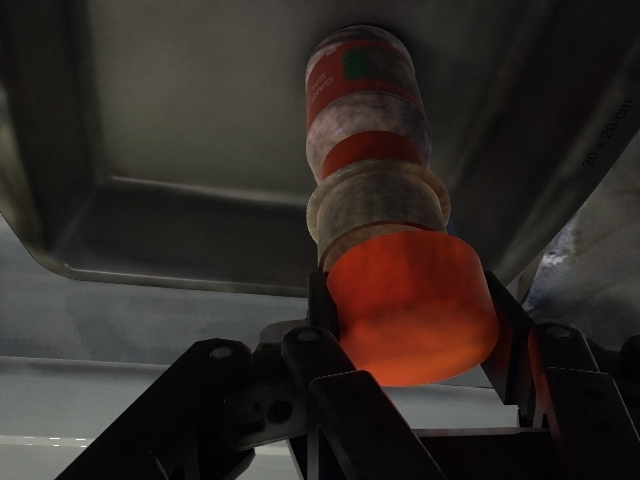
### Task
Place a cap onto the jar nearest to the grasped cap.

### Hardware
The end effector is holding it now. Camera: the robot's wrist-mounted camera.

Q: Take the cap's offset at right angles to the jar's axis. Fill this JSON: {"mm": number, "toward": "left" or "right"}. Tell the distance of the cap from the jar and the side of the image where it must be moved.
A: {"mm": 4.3, "toward": "left"}
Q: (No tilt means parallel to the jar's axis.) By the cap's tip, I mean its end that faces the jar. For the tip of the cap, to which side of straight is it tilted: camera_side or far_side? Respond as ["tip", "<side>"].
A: ["tip", "camera_side"]
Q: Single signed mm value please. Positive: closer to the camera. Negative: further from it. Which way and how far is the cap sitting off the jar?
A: -1.5
